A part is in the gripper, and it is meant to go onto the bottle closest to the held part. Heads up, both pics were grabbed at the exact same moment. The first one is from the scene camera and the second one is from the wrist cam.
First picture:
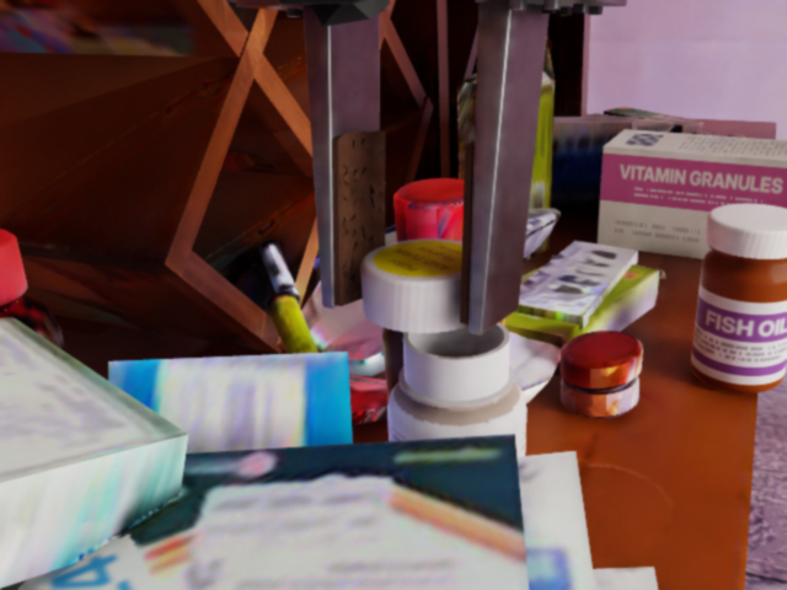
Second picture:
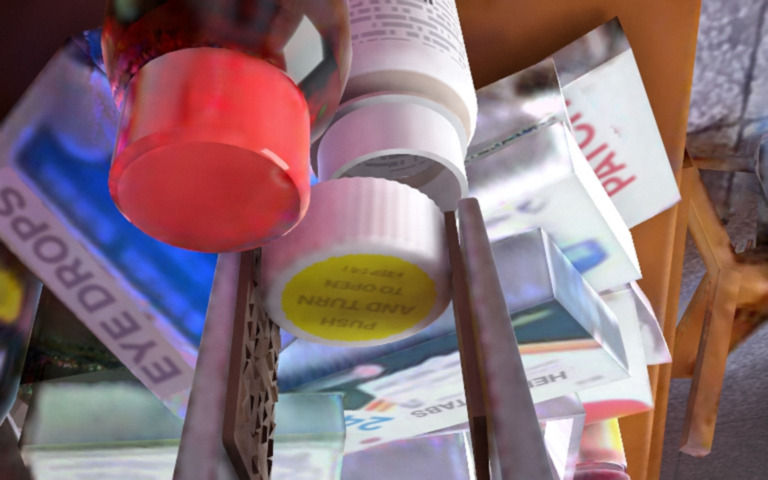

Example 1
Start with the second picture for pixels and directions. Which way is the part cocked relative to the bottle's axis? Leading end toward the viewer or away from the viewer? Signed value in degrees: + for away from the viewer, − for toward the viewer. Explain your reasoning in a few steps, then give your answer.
Leading end at [355, 239]
10 mm back along its center line: [357, 279]
If it were straight, that would be at [358, 279]
The difference has a component of 0.2 px toward the viewer
At about 2.94 px/mm, that's 0.2 / 2.94 = 0.1 mm
Its rear end leans asin(0.1 / 10) = 1° that way, so its leading end points away from the viewer
Answer: 1
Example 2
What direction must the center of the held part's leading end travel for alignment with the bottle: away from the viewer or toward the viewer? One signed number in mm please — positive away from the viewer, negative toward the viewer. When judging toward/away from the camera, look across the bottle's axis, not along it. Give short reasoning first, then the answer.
The second picture: leading end at [355, 239], bottle at [394, 200]
The first picture: leading end at [427, 306], bottle at [456, 335]
Let g be the gap along the axis, d the offset away from the second picture's camera, and s the offset to the right in the second picture
s ≈ -8.8 mm
In the second picture it looks 6.8 mm out along the axis: 0.76 g + 0.65 d + 0.02 s = 6.8
In the first picture it looks 8.5 mm out along the axis: 0.9 g - 0.38 d - 0.21 s = 8.5
Solving: g = 8.0 mm, d = 1.4 mm
Answer: -1.4
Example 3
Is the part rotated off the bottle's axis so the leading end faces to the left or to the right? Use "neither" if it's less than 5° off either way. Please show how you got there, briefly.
Leading end at [355, 239]
10 mm back along its center line: [357, 279]
If it were straight, that would be at [358, 279]
The difference has a component of 0.7 px to the left
At about 5.12 px/mm, that's 0.7 / 5.12 = 0.1 mm
Its rear end leans asin(0.1 / 10) = 1° that way, so its leading end points to the right
Answer: neither
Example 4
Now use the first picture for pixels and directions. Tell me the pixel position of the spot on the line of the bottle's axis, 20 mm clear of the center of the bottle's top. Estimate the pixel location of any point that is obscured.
[455, 271]
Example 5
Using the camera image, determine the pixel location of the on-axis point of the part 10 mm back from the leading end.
[426, 274]
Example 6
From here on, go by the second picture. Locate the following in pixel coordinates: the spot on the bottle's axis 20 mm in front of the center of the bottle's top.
[403, 279]
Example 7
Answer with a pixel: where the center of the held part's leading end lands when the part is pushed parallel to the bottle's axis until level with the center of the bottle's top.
[352, 209]
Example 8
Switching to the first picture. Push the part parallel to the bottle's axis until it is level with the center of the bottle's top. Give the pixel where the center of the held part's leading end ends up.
[427, 330]
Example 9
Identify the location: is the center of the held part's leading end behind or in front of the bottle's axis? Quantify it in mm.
3.2 mm behind
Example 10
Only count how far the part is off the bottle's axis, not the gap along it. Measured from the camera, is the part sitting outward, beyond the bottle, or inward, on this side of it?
Outward
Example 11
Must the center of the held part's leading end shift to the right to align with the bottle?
Yes
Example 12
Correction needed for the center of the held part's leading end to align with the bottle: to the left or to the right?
Right
